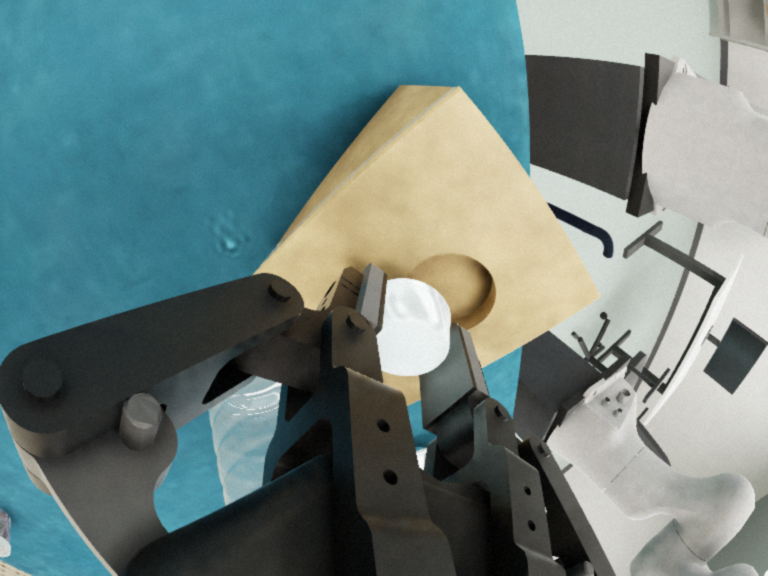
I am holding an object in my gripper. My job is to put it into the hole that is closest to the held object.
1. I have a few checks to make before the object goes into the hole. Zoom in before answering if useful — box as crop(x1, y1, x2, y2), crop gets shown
crop(250, 150, 540, 440)
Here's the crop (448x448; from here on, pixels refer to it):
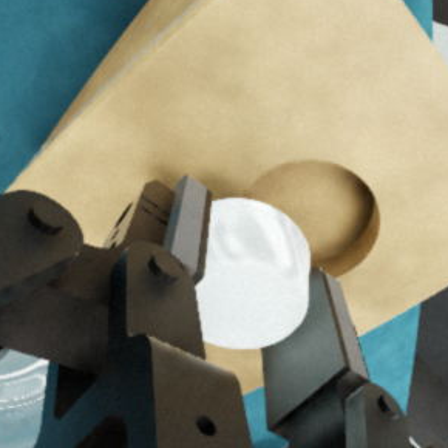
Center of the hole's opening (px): (307, 226)
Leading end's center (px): (241, 254)
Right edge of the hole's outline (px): (380, 226)
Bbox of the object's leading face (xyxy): [174, 196, 310, 303]
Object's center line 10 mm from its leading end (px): (235, 282)
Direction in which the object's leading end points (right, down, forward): [0.18, -0.57, 0.80]
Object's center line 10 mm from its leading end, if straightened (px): (238, 280)
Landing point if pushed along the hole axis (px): (244, 224)
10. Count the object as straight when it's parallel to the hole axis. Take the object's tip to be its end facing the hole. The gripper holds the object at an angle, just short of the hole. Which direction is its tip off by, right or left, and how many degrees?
Right, 4 degrees
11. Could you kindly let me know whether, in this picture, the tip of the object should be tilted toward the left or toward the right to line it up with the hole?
The tip should be tilted toward the left.
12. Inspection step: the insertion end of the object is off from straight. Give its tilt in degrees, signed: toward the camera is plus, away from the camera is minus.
3°
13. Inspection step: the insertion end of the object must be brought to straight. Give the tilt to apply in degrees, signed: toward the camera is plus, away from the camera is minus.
-3°
